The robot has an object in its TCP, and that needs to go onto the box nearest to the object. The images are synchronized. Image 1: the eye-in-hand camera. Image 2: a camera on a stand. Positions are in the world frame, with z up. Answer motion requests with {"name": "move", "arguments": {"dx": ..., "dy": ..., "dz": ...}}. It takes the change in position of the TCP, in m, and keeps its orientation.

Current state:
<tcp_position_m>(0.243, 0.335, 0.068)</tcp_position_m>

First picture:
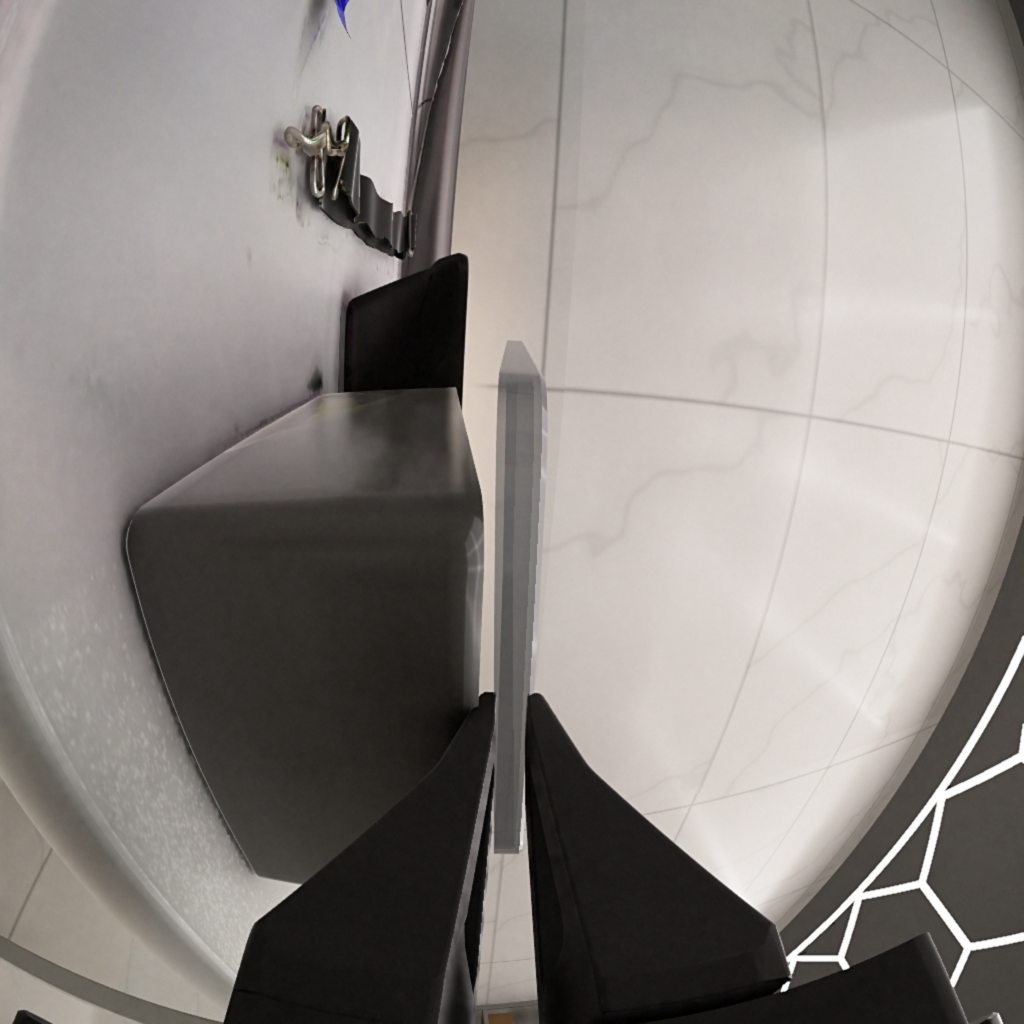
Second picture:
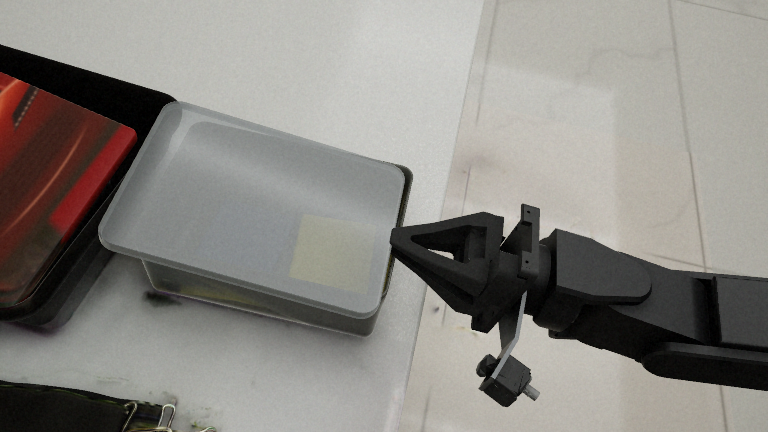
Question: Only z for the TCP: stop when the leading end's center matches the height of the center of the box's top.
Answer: {"name": "move", "arguments": {"dx": 0.000, "dy": 0.000, "dz": -0.017}}
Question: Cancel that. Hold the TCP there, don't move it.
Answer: {"name": "move", "arguments": {"dx": 0.000, "dy": 0.000, "dz": 0.000}}
